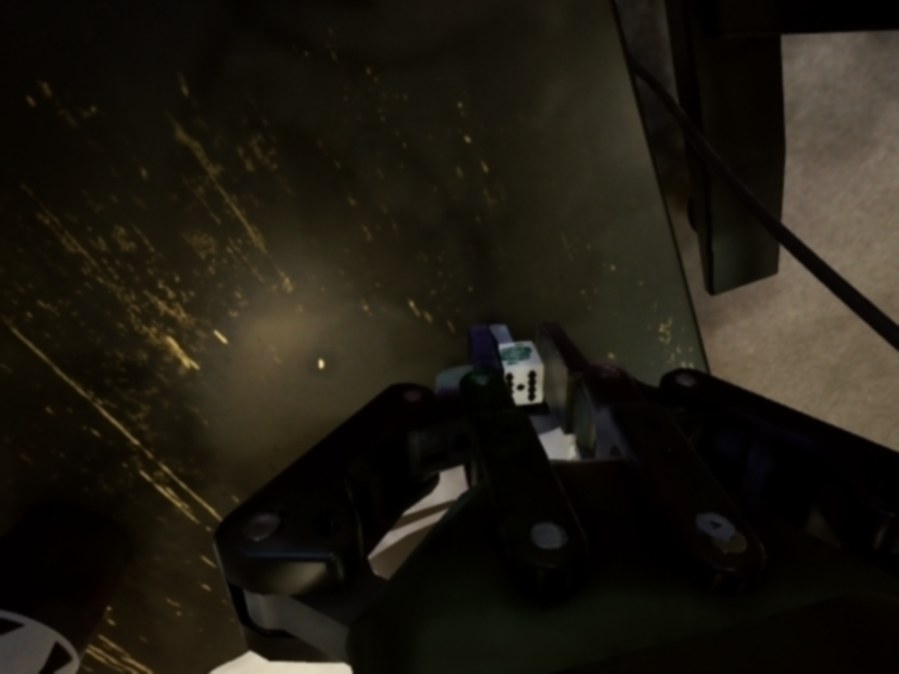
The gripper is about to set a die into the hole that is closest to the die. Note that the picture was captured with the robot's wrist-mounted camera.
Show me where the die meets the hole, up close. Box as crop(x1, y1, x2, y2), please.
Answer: crop(440, 310, 590, 460)
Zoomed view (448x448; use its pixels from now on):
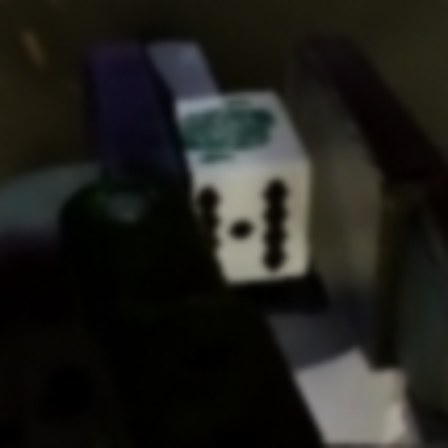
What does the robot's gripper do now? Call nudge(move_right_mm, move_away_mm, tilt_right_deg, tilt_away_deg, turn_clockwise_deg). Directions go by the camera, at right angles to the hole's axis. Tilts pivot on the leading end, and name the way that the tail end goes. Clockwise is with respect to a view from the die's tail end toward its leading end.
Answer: nudge(0.3, -0.1, 1, 1, 4)
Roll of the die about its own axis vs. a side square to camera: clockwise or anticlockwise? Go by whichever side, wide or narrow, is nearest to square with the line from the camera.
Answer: anticlockwise
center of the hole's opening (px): (227, 260)
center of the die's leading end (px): (225, 243)
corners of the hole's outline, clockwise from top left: (146, 221), (285, 215), (314, 303), (163, 310)
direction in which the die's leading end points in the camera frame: [0.05, 0.86, 0.51]
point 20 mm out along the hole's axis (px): (234, 116)
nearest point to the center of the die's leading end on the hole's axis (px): (227, 244)
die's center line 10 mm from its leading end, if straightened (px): (228, 173)
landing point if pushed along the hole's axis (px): (224, 260)
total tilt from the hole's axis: 1.4 deg
